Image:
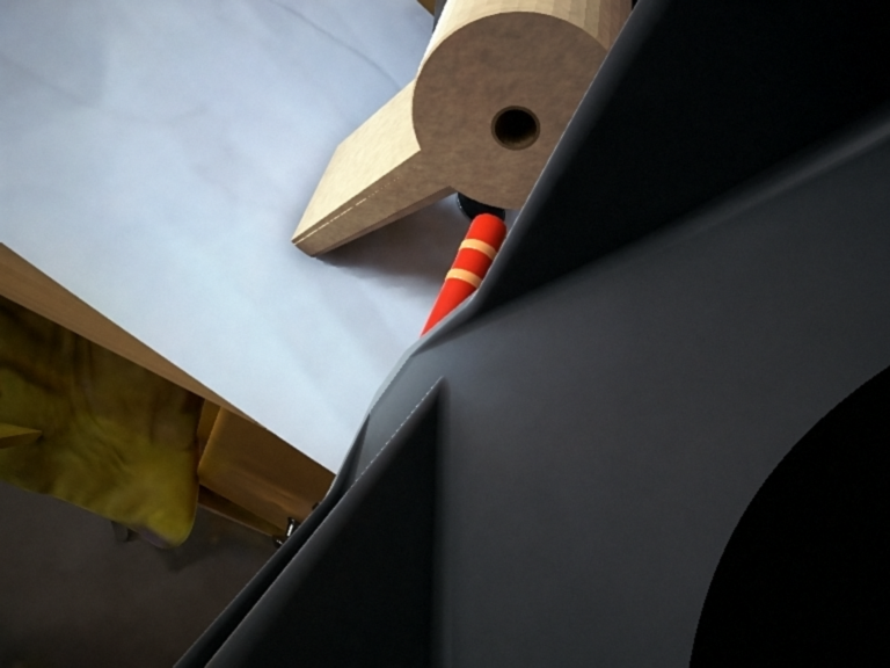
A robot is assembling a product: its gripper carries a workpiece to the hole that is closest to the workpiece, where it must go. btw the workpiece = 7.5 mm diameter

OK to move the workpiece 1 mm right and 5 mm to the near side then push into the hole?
No. Swing the workpiece's back end 11° right and 12° to the near side, pivoting on its leading end. Then make that move, and push it straight in.
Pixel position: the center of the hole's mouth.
(515, 129)
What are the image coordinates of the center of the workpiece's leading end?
(492, 222)
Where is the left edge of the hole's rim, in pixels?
(494, 125)
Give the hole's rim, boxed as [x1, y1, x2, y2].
[494, 109, 536, 147]
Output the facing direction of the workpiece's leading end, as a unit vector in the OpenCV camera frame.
[0.39, -0.87, 0.30]
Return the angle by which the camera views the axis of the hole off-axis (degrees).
35°
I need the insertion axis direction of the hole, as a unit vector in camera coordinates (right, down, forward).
[0.20, -0.84, 0.51]
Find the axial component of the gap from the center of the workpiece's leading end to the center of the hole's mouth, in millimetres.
23 mm
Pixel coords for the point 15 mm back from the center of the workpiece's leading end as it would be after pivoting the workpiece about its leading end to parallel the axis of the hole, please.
(480, 280)
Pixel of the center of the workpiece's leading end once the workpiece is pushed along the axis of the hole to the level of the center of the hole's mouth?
(507, 149)
